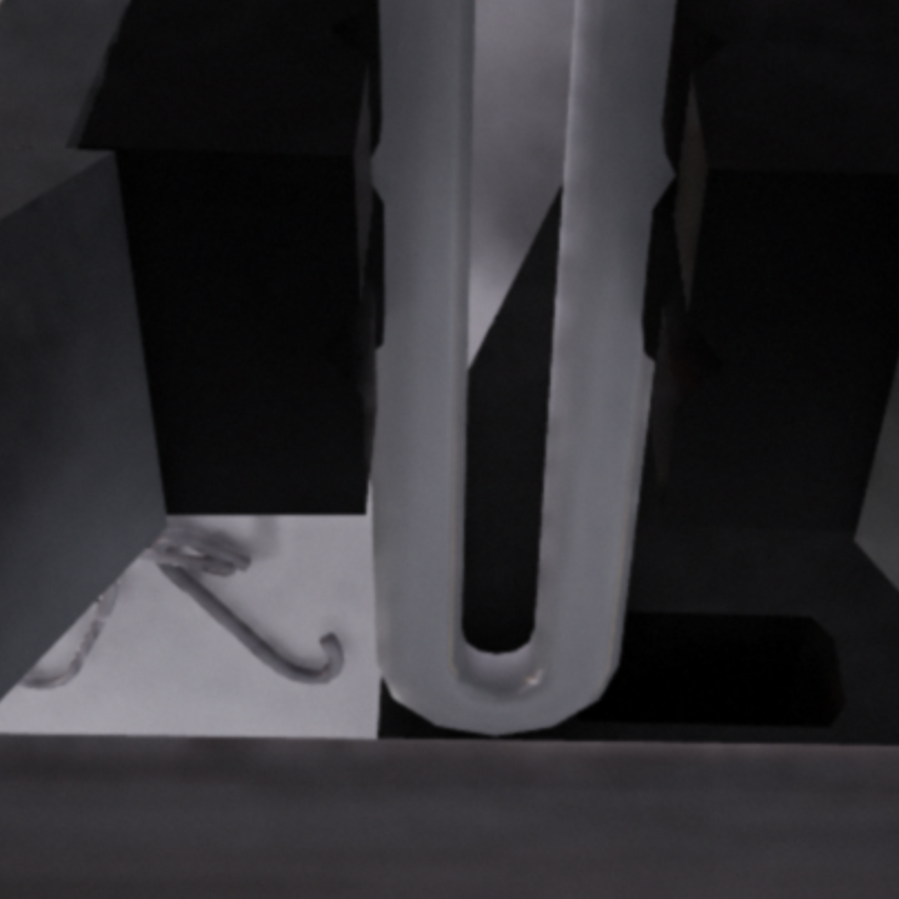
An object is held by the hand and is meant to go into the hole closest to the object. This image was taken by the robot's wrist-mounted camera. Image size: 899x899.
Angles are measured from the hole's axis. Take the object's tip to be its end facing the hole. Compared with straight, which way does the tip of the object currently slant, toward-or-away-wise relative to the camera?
Toward the camera

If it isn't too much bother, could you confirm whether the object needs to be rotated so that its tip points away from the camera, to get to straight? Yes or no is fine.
Yes

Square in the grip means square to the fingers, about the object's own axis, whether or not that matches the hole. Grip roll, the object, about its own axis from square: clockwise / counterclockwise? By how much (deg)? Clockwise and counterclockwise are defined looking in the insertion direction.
1° counterclockwise

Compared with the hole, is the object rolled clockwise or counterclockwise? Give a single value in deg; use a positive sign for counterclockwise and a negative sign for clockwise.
0

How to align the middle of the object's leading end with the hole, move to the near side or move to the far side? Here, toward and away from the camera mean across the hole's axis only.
Far side

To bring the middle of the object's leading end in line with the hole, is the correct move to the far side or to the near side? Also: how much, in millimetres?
12.1 mm to the far side

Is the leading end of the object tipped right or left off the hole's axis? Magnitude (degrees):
2° right

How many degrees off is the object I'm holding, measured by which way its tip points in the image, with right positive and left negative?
2°

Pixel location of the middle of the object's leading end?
(494,720)

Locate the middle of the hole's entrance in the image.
(699,667)

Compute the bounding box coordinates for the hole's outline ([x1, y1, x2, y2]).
[556, 610, 843, 726]

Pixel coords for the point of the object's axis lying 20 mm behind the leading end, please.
(505,488)

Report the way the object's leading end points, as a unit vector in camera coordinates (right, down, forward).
[-0.05, 0.76, 0.65]

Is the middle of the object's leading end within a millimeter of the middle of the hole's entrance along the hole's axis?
No

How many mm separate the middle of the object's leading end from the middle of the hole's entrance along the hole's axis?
7.0 mm

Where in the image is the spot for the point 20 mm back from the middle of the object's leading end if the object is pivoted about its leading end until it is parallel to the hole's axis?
(515,500)

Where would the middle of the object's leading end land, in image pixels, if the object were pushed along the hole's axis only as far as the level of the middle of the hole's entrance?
(489,784)
